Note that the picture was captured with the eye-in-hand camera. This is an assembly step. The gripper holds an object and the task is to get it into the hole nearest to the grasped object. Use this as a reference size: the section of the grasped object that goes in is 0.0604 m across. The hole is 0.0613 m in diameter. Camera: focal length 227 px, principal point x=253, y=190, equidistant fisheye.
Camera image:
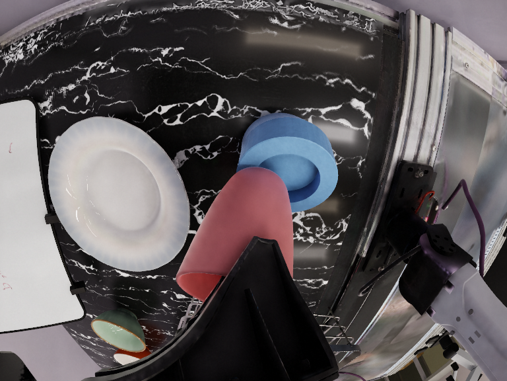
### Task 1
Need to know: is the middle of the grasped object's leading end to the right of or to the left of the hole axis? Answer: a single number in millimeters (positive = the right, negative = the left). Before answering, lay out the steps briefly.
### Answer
Leading end at x=258, y=187, hole at x=287, y=180
Gap along the axis ≈ 1.9 mm
Pushed straight in, it lands at x=258, y=185
Its miss has a component of 27.9 px to the left
Scale that way ≈ 1.08 px/mm
Offset = 27.9 / 1.08 = 25.8 mm
Answer: -25.8
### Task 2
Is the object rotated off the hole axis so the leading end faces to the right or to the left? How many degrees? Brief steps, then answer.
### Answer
Leading end at x=258, y=187
50 mm back along its center line: x=248, y=230
If it were straight, that would be at x=253, y=231
The difference has a component of 5.0 px to the left
At about 1.26 px/mm, that's 5.0 / 1.26 = 4.0 mm
Its rear end leans asin(4.0 / 50) = 5° that way, so its leading end points to the right
Answer: 5 degrees right
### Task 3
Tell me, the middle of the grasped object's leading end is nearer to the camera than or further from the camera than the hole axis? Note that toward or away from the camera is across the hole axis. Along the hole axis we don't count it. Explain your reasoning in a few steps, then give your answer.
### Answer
Leading end at x=258, y=187, hole at x=287, y=180
Gap along the axis ≈ 1.9 mm
Pushed straight in, it lands at x=258, y=185
Its miss has a component of 6.5 px further from the camera
Scale that way ≈ 0.78 px/mm
Offset = 6.5 / 0.78 = 8.3 mm
Answer: Further
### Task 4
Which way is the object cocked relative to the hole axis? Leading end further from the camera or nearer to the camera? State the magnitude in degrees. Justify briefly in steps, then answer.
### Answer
If it were straight, the object would be seen about 45° from end-on
It's seen about 45° from end-on
Its rear end leans 45 - 45 = 0°
Answer: 0 degrees
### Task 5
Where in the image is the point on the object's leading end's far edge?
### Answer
x=258, y=205
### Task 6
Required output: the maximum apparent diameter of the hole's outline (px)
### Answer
67
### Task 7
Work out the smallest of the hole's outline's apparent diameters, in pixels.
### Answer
49
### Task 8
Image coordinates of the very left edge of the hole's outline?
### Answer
x=253, y=178
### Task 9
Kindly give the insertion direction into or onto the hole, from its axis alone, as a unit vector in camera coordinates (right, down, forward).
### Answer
[0.10, -0.72, 0.69]
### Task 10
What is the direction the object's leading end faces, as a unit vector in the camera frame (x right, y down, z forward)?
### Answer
[0.18, -0.70, 0.69]
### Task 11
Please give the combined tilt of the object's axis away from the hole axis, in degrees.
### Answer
5
